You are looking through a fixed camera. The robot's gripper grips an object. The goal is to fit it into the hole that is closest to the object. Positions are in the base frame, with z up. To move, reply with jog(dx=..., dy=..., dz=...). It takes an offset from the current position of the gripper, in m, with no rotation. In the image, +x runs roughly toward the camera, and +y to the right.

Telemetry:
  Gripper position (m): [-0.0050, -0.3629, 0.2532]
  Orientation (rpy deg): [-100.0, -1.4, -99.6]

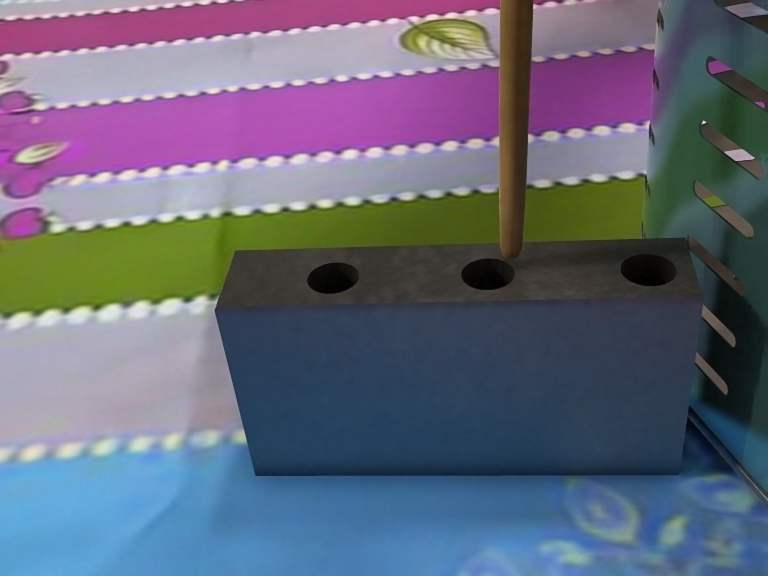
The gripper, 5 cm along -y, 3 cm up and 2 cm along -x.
jog(dx=-0.0200, dy=-0.0500, dz=0.0300)
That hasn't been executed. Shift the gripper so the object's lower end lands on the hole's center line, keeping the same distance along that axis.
jog(dx=0.0036, dy=-0.0044, dz=0.0000)
